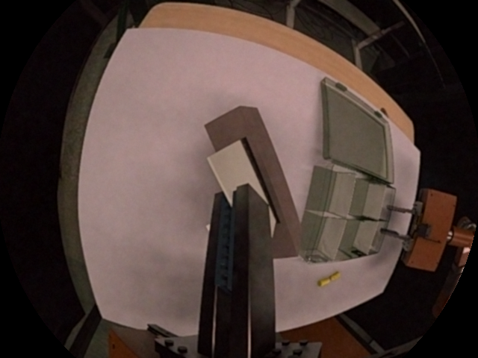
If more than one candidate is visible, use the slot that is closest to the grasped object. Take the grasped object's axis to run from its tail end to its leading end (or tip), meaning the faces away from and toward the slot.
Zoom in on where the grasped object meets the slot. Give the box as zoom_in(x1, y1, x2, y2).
zoom_in(170, 90, 350, 270)
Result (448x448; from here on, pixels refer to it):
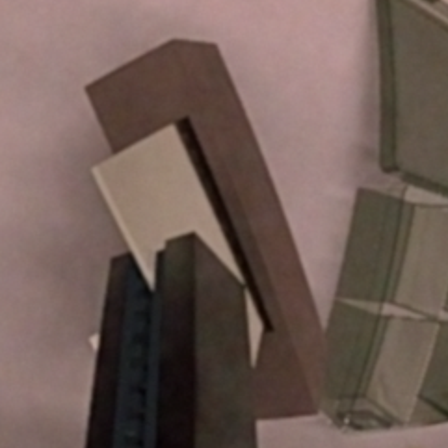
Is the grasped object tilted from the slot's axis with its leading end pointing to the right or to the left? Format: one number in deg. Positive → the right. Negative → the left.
-5
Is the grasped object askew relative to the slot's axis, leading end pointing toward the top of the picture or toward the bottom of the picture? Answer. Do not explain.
Up
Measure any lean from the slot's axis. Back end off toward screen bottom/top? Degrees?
Toward screen bottom, 2°
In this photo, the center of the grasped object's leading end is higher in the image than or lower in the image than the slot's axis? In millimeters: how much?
Higher, 0.9 mm
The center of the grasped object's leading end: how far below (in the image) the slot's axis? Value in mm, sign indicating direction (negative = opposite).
-0.9
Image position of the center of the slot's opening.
[229, 233]
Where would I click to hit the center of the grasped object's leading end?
[220, 234]
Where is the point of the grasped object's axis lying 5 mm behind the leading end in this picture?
[217, 243]
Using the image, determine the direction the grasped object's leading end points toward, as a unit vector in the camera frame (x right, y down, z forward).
[0.30, -0.40, 0.87]
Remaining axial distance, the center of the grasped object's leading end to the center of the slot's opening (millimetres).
3.3 mm
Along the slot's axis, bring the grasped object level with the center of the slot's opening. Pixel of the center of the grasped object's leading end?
[224, 229]
